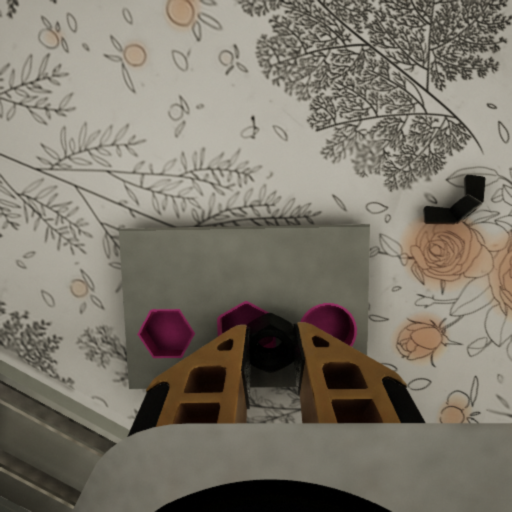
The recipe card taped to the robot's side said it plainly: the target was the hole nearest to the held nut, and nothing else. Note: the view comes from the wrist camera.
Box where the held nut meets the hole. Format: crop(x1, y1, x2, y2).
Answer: crop(210, 280, 370, 440)
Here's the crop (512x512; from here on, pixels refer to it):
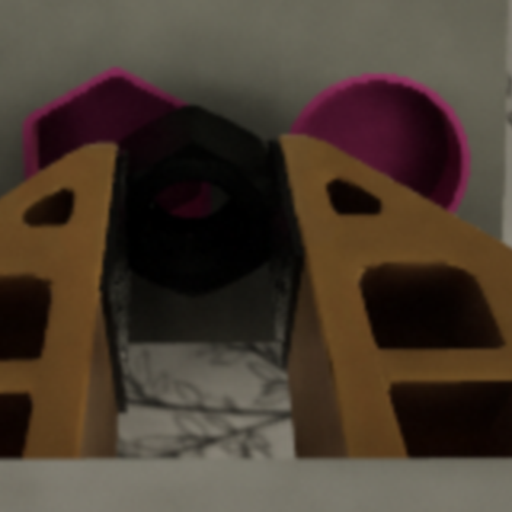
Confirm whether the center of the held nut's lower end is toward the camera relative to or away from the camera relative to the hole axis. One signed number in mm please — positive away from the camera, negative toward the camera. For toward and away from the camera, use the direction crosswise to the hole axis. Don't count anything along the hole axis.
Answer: -0.4
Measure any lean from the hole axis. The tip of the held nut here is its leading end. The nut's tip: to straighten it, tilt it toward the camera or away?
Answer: Away, by 11°.
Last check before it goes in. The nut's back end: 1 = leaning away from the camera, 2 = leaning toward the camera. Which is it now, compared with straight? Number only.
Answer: 1
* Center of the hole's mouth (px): (117, 168)
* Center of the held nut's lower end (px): (190, 175)
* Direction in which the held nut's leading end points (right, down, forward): [0.01, -0.30, 0.95]
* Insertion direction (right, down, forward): [0.01, -0.11, 0.99]
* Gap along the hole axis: 3.3 mm
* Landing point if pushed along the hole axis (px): (189, 166)
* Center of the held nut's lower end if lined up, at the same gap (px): (116, 178)
